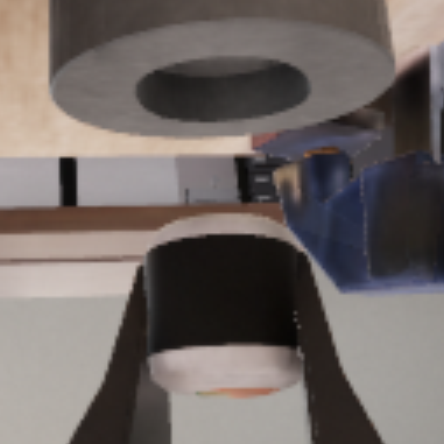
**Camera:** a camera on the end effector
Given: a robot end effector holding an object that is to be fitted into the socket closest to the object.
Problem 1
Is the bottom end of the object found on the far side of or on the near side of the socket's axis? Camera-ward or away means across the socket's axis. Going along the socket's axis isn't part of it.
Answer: far side
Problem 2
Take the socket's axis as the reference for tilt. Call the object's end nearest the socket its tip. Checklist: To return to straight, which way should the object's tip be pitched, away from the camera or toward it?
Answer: The tip should be pitched 10° toward the camera.
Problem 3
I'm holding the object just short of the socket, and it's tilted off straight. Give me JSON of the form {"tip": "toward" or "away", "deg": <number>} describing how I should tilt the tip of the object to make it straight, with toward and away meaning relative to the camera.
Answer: {"tip": "toward", "deg": 10}
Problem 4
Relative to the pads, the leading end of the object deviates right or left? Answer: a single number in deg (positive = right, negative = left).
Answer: 0
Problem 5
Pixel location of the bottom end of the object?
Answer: (223, 231)
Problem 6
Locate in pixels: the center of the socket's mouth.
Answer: (223, 93)
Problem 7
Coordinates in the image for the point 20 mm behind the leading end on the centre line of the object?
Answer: (227, 323)
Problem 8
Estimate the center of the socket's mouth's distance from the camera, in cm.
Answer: 15.6 cm
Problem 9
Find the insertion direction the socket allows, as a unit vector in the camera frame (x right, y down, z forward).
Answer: [-0.05, -0.99, 0.16]
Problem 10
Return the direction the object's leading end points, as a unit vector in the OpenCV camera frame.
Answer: [-0.02, -0.94, 0.33]
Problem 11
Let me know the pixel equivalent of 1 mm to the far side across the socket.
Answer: 1.5
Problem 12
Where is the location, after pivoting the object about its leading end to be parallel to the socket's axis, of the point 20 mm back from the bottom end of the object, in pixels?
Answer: (228, 324)
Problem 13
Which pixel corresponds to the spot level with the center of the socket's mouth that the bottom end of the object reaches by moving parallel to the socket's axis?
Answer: (215, 110)
